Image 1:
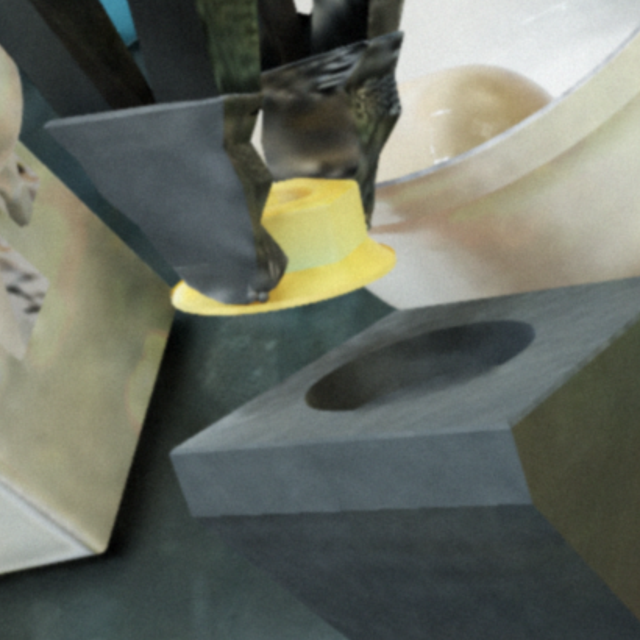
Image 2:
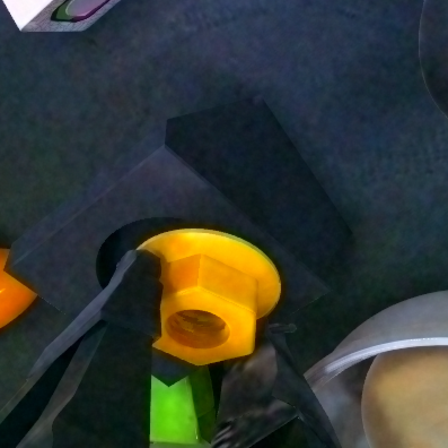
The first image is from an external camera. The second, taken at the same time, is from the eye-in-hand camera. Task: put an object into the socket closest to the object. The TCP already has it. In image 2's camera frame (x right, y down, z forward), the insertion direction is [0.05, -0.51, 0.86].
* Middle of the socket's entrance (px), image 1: (419, 363)
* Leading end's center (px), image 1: (284, 278)
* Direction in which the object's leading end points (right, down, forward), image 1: [0.15, 0.93, 0.34]
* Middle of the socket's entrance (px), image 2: (166, 271)
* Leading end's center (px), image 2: (203, 281)
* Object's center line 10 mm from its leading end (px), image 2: (198, 319)
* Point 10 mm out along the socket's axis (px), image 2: (164, 301)
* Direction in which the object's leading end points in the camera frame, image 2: [0.13, -0.59, 0.79]
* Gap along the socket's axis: 17.1 mm
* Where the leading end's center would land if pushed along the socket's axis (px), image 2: (203, 229)
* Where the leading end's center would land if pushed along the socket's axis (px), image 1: (319, 382)
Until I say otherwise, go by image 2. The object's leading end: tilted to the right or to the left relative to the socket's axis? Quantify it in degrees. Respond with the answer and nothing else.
5° right
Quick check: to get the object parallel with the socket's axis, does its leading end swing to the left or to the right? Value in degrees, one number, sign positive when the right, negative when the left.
-5
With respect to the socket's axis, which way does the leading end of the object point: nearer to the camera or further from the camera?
Nearer
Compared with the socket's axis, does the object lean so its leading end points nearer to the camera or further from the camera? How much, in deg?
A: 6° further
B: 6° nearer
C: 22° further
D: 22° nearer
B
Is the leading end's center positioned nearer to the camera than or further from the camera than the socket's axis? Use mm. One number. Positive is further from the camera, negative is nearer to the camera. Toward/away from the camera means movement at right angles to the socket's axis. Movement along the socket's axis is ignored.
-14.9
